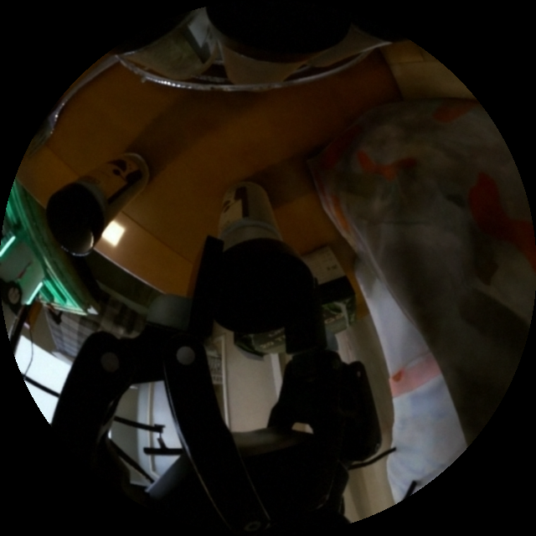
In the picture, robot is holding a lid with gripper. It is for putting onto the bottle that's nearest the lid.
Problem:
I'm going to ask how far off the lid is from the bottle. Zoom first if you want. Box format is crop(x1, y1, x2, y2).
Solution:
crop(190, 130, 410, 350)
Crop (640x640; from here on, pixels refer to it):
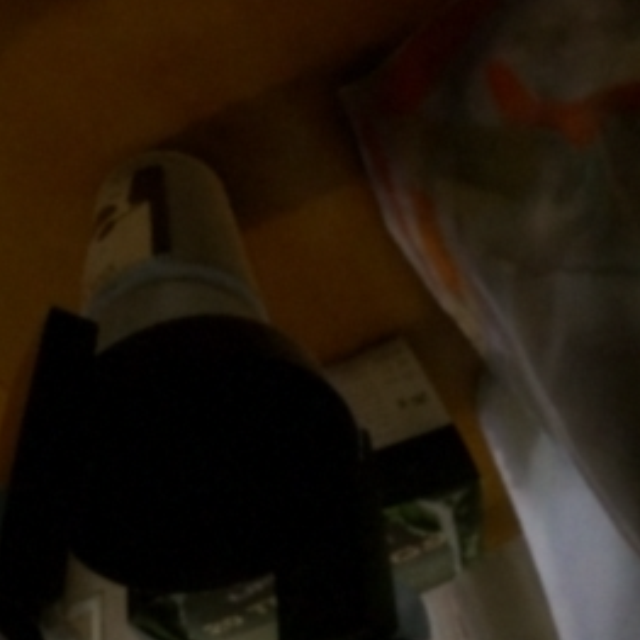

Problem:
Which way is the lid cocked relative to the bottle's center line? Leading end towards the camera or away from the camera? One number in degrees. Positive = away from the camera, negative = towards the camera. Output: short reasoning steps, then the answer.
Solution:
Leading end at x=196, y=446
10 mm back along its center line: x=211, y=490
If it were straight, that would be at x=203, y=498
The difference has a component of 6.3 px towards the camera
At about 4.02 px/mm, that's 6.3 / 4.02 = 1.6 mm
Its tail end leans asin(1.6 / 10) = 9° that way, so its leading end points away from the camera
Answer: 9

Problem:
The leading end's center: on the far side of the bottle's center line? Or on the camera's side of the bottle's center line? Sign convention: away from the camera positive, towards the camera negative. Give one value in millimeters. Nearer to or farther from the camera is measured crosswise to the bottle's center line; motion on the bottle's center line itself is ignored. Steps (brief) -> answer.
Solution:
Leading end at x=196, y=446, bottle at x=175, y=355
Gap along the axis ≈ 35.0 mm
Pushed straight on, it lands at x=179, y=314
Its miss has a component of 40.1 px towards the camera
Scale that way ≈ 3.78 px/mm
Offset = 40.1 / 3.78 = 10.6 mm
Answer: -10.6

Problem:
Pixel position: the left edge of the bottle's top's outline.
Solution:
x=77, y=367

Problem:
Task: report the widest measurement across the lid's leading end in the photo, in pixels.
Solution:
288 px

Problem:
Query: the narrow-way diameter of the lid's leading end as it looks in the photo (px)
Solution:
222 px

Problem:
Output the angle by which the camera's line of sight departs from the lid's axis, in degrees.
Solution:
41°

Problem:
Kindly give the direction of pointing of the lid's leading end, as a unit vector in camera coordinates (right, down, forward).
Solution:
[-0.25, -0.56, 0.79]

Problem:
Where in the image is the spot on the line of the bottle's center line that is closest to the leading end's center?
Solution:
x=189, y=487

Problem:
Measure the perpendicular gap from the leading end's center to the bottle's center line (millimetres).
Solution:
10.8 mm
